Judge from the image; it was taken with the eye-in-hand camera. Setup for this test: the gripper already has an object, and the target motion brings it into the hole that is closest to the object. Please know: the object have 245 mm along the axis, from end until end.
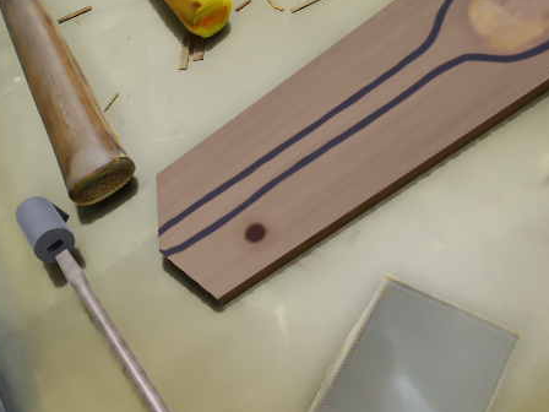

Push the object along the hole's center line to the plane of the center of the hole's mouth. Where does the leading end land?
(54, 242)

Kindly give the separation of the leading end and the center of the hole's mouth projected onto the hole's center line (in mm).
9.4

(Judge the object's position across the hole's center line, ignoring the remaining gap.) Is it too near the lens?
Yes

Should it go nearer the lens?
No

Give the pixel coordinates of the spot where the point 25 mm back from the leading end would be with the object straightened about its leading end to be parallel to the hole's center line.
(81, 285)

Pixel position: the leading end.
(61, 253)

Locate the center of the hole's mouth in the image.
(55, 246)
